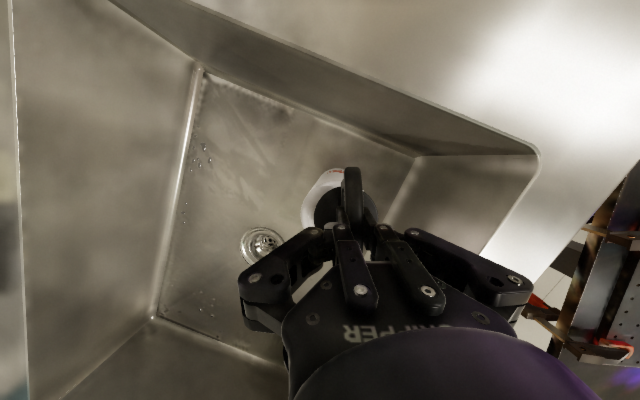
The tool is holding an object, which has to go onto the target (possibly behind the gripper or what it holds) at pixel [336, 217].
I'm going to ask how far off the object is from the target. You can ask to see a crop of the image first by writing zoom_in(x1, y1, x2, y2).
zoom_in(260, 110, 420, 270)
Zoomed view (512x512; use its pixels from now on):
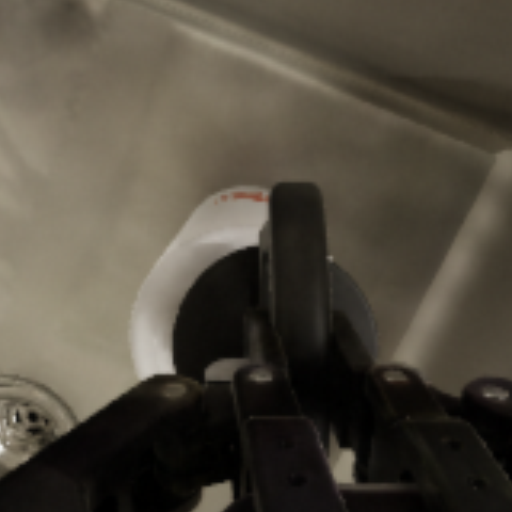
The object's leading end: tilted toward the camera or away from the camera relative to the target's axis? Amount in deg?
away, 17°
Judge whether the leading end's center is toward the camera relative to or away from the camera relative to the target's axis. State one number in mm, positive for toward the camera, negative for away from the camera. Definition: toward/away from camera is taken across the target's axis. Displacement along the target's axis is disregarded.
4.8
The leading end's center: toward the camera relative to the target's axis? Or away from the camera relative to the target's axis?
toward
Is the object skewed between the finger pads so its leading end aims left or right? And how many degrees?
left, 1°
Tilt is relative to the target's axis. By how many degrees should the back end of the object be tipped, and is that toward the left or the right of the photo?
7°, toward the left.
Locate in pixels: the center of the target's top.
x=244, y=345
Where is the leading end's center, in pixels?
x=266, y=342
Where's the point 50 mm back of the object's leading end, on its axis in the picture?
x=291, y=350
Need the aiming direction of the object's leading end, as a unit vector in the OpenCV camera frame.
[-0.02, 0.05, 1.00]
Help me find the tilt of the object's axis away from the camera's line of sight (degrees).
8°
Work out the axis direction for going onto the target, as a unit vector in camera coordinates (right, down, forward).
[0.09, -0.24, 0.97]
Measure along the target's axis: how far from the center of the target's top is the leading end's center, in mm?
Unclear at this size: about 7 to 32 mm. A closer look would help.
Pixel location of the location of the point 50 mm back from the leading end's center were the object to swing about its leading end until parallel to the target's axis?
x=271, y=401
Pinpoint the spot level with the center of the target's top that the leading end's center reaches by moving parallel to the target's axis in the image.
x=265, y=332
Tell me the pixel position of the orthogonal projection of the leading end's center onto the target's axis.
x=243, y=355
